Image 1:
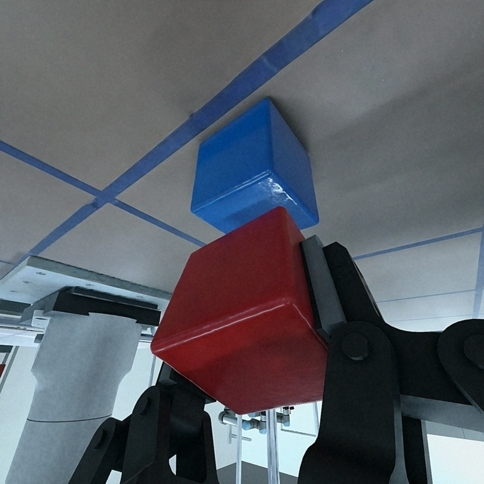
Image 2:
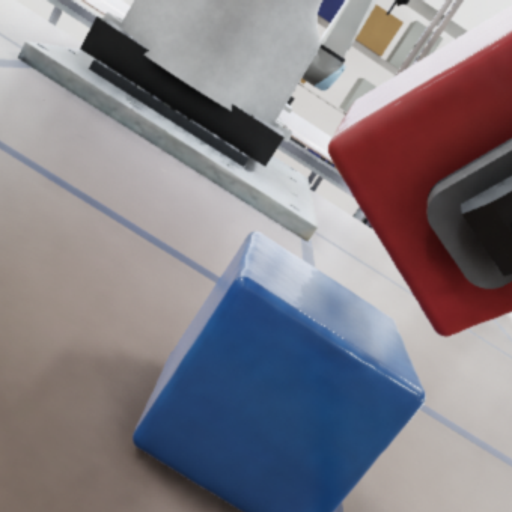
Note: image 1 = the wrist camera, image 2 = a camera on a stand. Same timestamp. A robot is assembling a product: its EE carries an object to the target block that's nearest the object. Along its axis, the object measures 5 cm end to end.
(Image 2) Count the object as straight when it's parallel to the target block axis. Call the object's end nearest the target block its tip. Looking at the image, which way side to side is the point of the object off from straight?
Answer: Left
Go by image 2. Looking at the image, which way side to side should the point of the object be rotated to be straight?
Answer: Right
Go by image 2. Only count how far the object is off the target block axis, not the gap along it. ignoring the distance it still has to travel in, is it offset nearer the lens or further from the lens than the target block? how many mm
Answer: nearer the lens, 2.2 mm
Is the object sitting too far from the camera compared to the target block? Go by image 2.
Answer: No
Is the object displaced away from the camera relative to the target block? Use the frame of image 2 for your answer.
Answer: No
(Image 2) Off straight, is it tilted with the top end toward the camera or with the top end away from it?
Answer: Top toward
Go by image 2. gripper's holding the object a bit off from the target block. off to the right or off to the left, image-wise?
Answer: to the left
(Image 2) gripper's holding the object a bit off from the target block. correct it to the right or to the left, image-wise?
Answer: to the right
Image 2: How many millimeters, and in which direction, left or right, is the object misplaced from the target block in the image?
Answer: 1.0 mm, left
